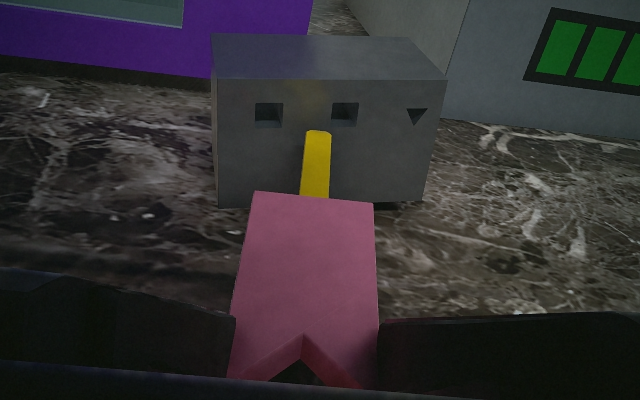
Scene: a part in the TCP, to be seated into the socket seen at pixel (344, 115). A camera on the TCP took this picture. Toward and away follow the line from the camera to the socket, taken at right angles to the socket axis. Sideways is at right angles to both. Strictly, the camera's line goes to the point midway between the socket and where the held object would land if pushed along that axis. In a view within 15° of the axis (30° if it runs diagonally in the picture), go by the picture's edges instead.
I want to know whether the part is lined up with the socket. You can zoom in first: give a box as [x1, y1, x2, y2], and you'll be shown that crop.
[230, 70, 400, 240]
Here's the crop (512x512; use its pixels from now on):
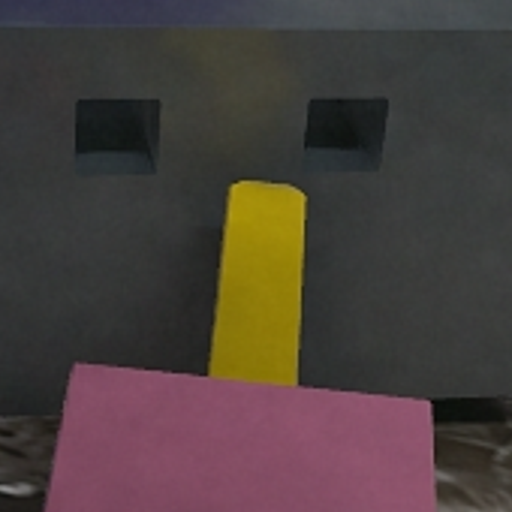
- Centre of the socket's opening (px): [345, 135]
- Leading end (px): [264, 203]
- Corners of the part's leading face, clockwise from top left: [236, 173], [299, 180], [292, 232], [230, 225]
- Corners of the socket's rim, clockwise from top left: [309, 98], [389, 97], [379, 172], [301, 173]
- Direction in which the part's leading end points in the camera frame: [0.04, -0.63, 0.78]
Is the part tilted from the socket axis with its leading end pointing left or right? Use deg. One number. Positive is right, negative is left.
14
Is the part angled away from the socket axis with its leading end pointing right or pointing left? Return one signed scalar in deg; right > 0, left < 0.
14
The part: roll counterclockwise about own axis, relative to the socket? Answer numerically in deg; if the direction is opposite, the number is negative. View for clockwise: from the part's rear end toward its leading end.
-1
